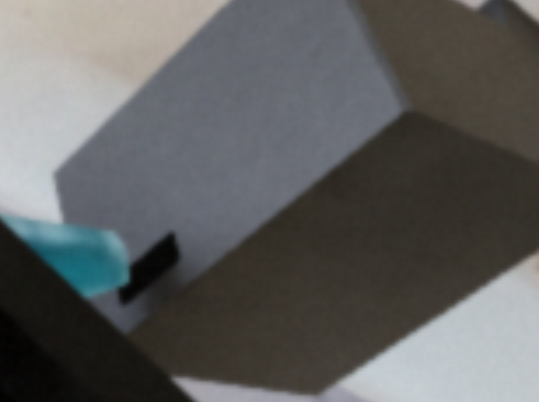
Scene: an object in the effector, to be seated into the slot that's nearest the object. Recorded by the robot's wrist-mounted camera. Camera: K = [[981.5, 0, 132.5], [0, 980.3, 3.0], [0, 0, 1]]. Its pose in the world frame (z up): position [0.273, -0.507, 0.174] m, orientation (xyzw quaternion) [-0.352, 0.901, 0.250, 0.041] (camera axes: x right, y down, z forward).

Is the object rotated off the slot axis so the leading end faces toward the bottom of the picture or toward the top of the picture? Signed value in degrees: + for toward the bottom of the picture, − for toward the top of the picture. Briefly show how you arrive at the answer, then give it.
Leading end at (126, 268)
10 mm back along its center line: (54, 263)
If it were straight, that would be at (54, 253)
The difference has a component of 10.3 px toward the bottom of the picture
At about 9.74 px/mm, that's 10.3 / 9.74 = 1.1 mm
Its rear end leans asin(1.1 / 10) = 6° that way, so its leading end points toward the top of the picture
Final answer: -6
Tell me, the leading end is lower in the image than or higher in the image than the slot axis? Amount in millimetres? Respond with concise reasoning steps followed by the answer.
Leading end at (126, 268), slot at (146, 269)
Gap along the axis ≈ 3.0 mm
Pushed straight in, it lands at (147, 273)
Its miss has a component of 3.2 px toward the bottom of the picture
Scale that way ≈ 9.06 px/mm
Offset = 3.2 / 9.06 = 0.4 mm
Final answer: Lower, 0.4 mm
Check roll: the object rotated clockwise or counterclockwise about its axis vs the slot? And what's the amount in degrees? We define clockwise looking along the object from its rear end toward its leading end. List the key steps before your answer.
Across its leading end, its midline runs from (120, 280) to (133, 256)
Matched to the slot, that would run from (118, 276) to (135, 260)
So it's rolled about 21° counterclockwise
Final answer: Counterclockwise, 21°
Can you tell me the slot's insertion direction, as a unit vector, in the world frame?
[-0.84, 0.00, -0.55]
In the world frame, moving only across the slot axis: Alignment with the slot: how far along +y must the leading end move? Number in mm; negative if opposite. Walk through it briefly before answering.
Move toward the bottom of the picture ≈ -0.4 mm, along [-0.44, 0.60, 0.67]
Move to the far side ≈ 0.2 mm, along [0.33, 0.80, -0.50]
y: -0.4 × 0.6 + 0.2 × 0.8 = -0.1 mm
Final answer: -0.1
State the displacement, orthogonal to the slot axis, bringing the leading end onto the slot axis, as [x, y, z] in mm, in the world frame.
[0.2, -0.1, -0.3]
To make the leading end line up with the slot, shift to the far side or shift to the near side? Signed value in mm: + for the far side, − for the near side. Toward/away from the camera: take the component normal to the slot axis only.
0.2
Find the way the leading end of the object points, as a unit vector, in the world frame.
[-0.78, -0.04, -0.63]
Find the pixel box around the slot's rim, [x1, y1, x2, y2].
[114, 229, 181, 308]
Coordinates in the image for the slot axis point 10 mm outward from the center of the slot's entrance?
(77, 254)
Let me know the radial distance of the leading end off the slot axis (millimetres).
0.4 mm
